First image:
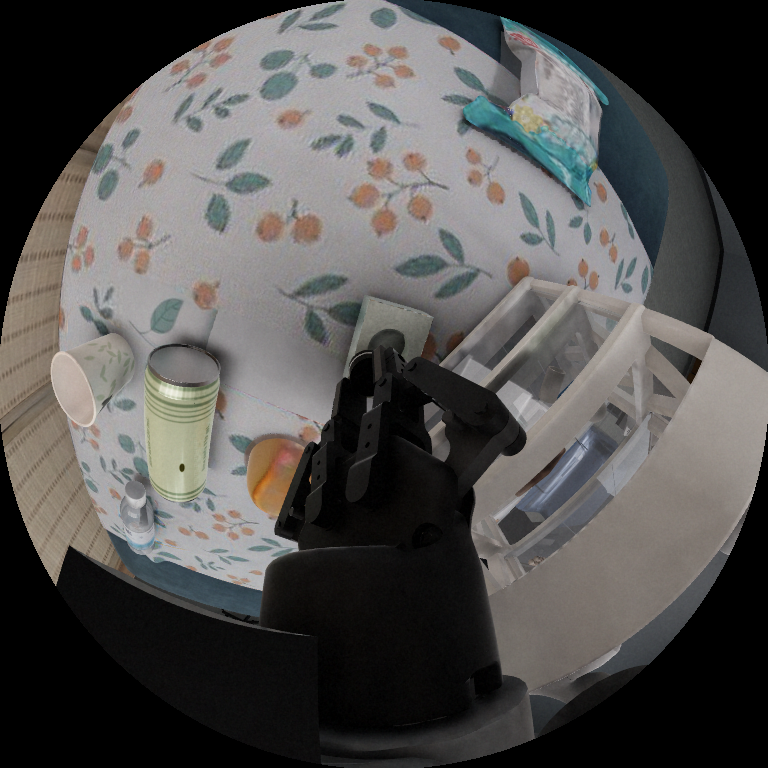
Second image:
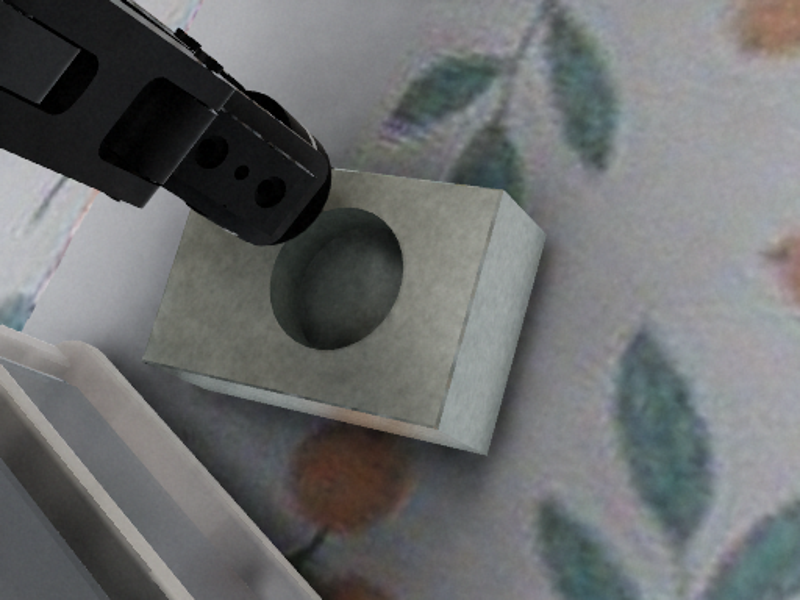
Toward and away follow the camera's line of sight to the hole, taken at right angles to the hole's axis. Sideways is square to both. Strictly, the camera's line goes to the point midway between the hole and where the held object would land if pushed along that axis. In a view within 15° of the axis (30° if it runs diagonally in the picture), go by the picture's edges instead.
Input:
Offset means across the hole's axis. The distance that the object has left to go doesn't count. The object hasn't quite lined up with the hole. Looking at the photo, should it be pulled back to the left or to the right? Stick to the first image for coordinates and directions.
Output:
It should be pulled back to the right.
